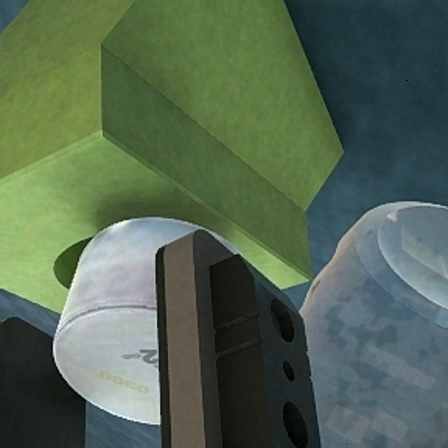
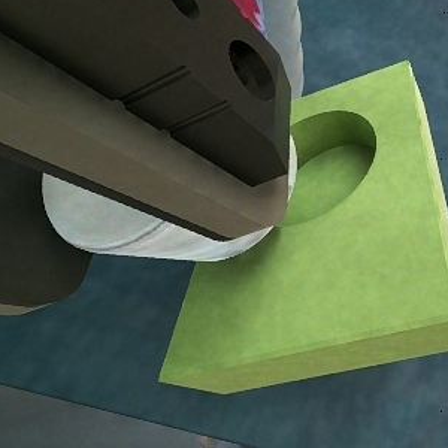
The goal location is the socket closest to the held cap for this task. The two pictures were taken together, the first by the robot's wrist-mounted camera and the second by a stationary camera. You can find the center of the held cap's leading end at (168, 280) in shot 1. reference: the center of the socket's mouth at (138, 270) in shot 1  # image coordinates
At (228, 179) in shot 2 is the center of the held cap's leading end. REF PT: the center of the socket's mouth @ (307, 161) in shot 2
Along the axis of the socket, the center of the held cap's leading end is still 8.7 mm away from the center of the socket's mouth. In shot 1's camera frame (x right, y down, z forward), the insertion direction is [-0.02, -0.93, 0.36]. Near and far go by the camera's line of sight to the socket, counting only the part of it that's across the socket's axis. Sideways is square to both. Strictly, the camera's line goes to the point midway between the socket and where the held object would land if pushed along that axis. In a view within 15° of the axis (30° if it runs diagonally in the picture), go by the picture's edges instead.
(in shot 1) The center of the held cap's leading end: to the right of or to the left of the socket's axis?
right
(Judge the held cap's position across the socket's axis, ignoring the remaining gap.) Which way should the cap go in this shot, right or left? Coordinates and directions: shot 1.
It should go left.
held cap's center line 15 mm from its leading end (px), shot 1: (153, 343)
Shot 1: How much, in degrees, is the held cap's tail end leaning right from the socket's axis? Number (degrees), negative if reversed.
-12
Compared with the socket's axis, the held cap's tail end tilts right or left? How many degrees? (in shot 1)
12° left
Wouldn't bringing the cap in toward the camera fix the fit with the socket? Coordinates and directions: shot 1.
No
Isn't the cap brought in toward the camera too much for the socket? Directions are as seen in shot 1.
Yes
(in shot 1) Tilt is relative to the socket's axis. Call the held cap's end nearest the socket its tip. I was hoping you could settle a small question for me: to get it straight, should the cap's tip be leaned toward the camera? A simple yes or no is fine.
Yes
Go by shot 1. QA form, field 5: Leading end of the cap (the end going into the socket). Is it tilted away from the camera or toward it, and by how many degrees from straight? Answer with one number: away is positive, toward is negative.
18°
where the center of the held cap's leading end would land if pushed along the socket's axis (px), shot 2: (255, 202)
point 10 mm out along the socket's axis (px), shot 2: (283, 131)
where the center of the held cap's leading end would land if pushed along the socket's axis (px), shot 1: (166, 237)
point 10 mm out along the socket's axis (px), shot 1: (140, 316)
